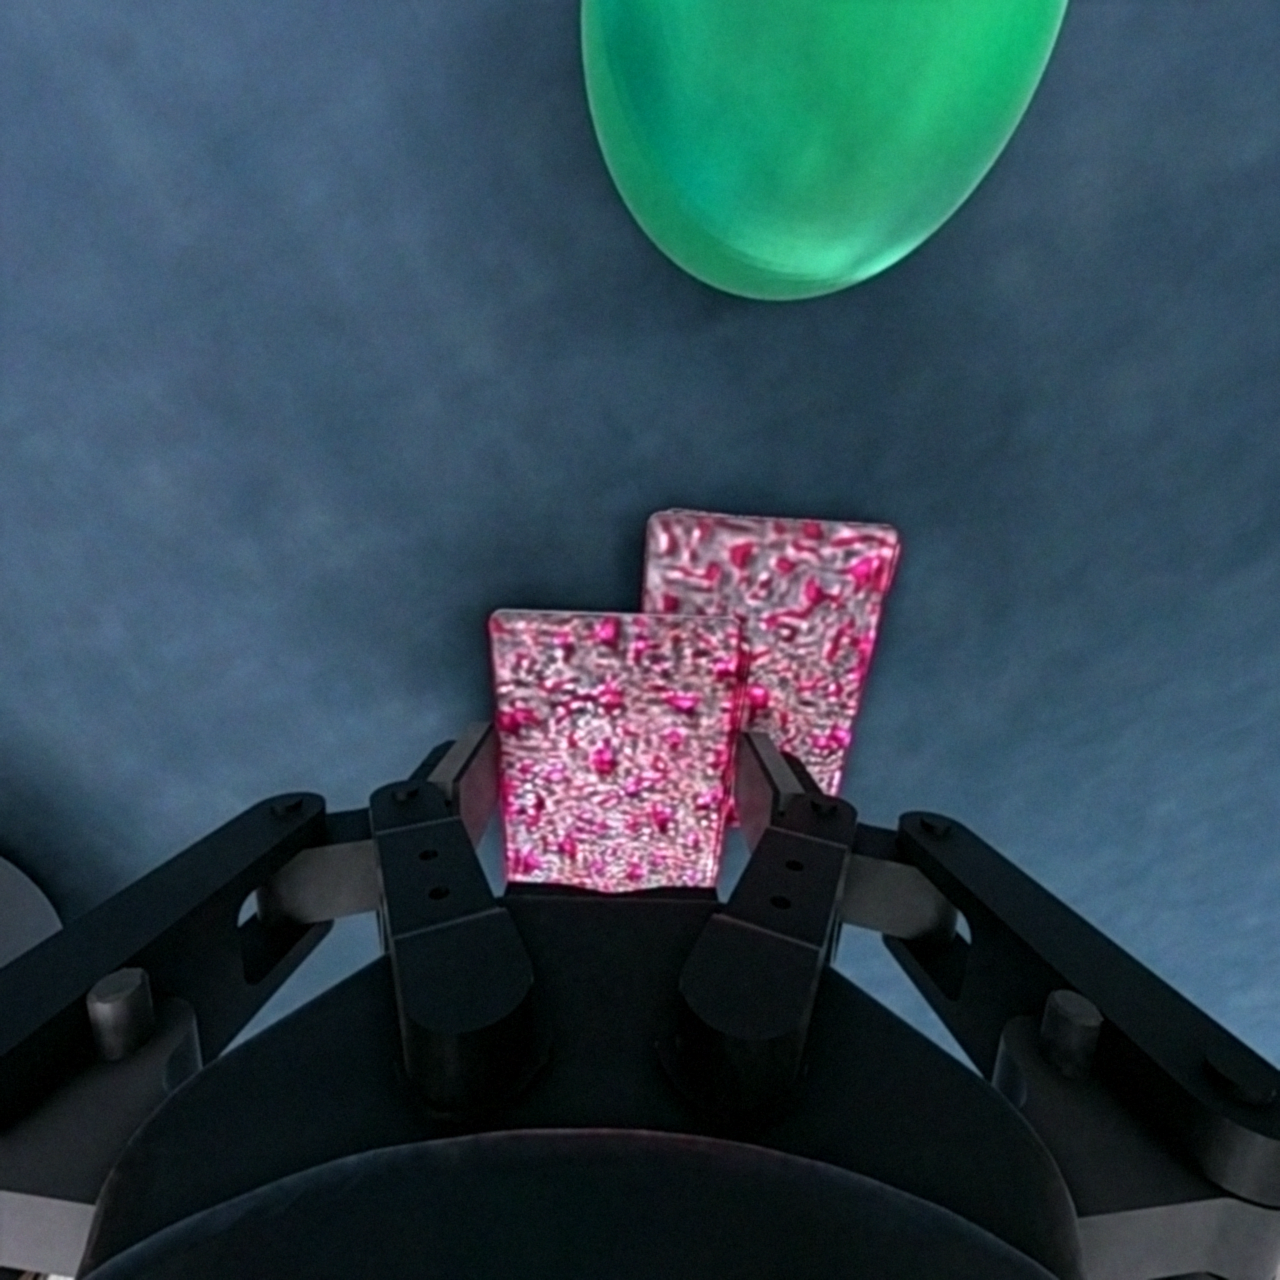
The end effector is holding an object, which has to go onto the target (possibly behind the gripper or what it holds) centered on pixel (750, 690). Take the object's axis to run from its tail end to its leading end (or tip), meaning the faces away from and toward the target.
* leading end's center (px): (622, 781)
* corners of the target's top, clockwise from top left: (646, 510), (905, 525), (829, 829), (625, 822)
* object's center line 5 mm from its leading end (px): (622, 793)
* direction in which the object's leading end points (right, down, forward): [-0.01, -0.41, 0.91]
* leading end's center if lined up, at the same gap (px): (751, 693)
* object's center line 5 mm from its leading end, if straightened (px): (622, 793)
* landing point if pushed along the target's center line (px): (622, 777)
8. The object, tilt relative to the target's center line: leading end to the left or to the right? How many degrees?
right, 1°
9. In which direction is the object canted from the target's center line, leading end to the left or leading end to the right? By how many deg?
right, 1°
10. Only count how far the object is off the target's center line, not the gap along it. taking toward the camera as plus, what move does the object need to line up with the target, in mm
+20.7 mm
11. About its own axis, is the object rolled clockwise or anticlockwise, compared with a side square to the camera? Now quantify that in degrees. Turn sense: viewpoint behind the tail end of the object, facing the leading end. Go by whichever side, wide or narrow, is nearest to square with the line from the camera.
clockwise, 1°
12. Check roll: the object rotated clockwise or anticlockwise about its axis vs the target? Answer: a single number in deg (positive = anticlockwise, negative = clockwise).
0
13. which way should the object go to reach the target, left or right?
right
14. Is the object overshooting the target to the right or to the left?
left
